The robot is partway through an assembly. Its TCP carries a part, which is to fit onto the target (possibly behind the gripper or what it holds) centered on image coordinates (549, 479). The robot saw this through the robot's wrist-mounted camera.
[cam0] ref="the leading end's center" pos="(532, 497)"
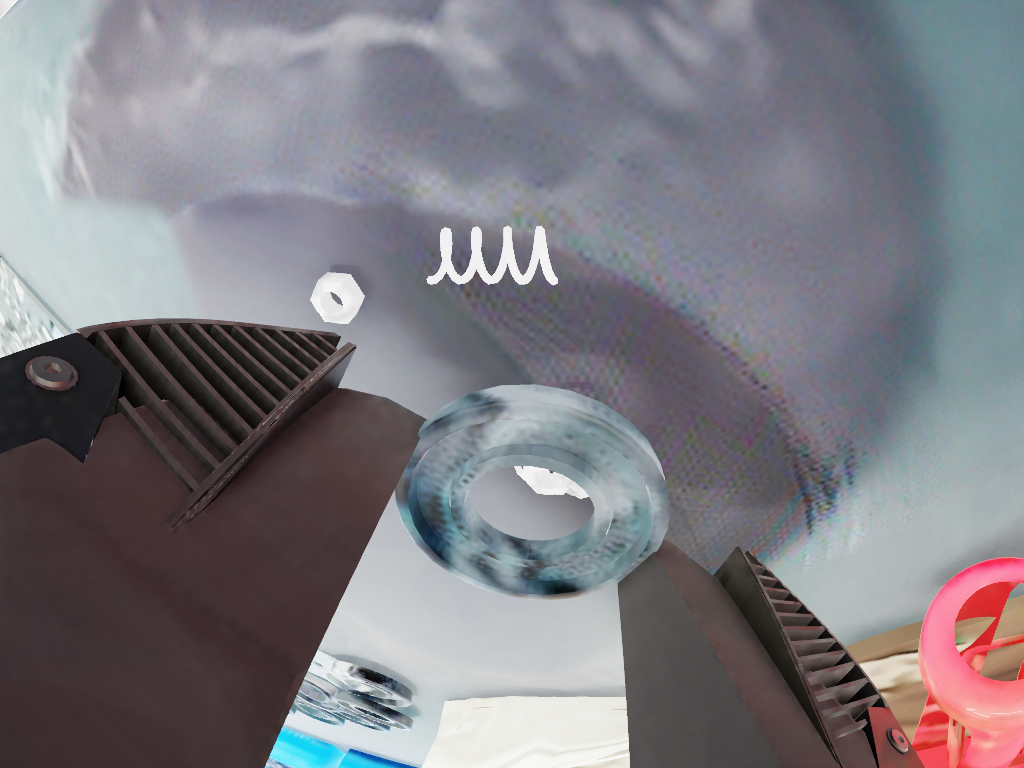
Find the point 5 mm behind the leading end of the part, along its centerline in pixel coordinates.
(529, 517)

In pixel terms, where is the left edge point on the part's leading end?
(404, 471)

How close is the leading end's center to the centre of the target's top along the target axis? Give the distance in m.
0.0054 m

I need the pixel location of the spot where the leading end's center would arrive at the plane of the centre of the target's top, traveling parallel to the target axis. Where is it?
(537, 476)

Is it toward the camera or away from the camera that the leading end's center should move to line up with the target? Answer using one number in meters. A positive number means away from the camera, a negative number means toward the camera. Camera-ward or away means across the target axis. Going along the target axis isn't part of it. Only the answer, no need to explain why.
+0.0003

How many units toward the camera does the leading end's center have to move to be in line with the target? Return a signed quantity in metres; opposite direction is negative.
-0.0003

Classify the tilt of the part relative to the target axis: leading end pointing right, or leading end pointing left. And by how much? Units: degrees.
Left, 2.7°

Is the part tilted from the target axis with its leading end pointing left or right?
Left

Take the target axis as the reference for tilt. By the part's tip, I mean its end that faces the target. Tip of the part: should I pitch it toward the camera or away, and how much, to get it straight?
Toward, 4.7°
